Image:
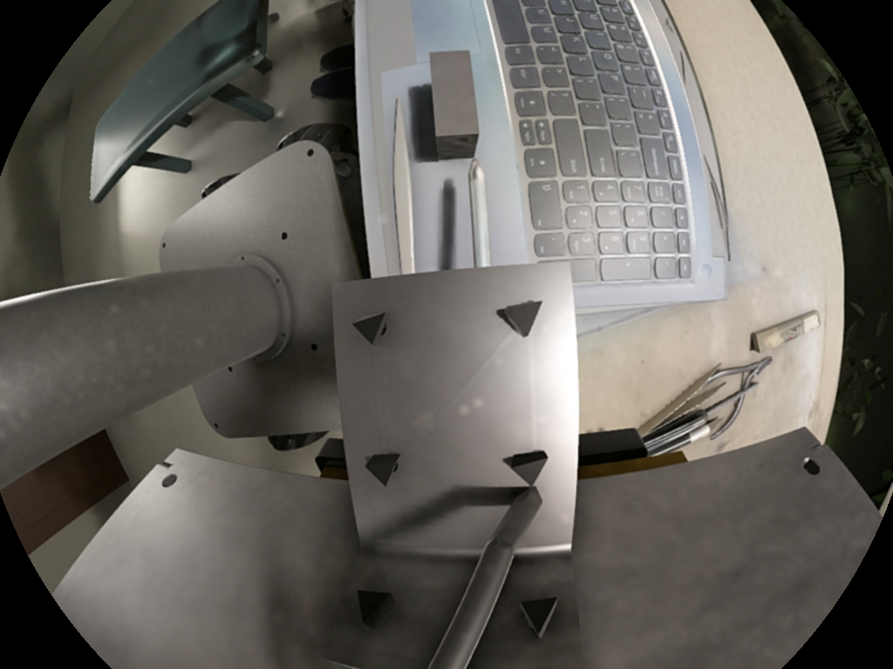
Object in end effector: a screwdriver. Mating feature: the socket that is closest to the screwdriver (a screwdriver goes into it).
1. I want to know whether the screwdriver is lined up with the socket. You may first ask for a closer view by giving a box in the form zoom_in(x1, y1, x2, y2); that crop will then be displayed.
zoom_in(420, 110, 530, 220)
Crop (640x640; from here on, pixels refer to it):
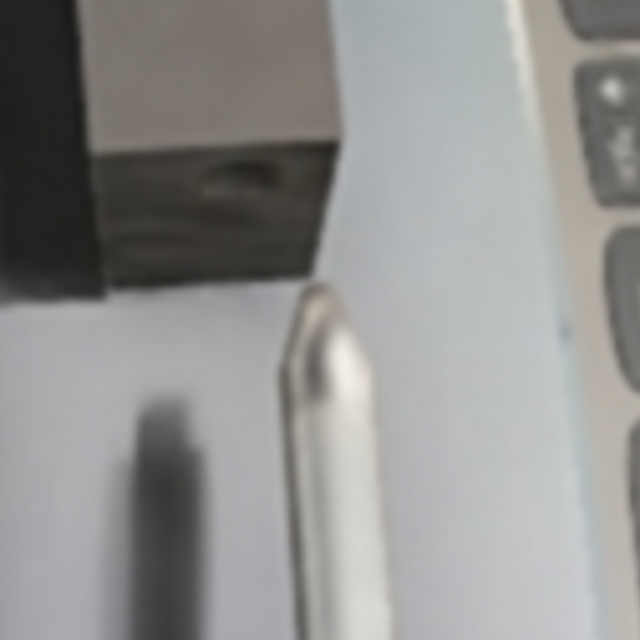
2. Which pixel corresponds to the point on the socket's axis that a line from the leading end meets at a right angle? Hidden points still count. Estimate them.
(252, 303)
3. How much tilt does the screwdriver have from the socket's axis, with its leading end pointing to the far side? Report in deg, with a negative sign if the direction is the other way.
11
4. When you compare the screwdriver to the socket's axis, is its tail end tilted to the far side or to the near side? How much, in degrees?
11 deg to the near side
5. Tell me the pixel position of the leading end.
(318, 281)
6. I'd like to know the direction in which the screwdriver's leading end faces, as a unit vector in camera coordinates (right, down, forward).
[-0.04, -1.00, -0.02]
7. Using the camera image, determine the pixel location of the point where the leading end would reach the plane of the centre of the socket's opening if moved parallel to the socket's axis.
(306, 153)
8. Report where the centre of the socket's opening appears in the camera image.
(241, 179)
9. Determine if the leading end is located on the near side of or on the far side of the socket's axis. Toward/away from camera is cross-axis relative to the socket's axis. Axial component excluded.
near side
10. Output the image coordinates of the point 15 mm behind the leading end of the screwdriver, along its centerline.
(331, 440)
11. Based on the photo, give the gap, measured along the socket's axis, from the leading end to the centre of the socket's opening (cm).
1.18
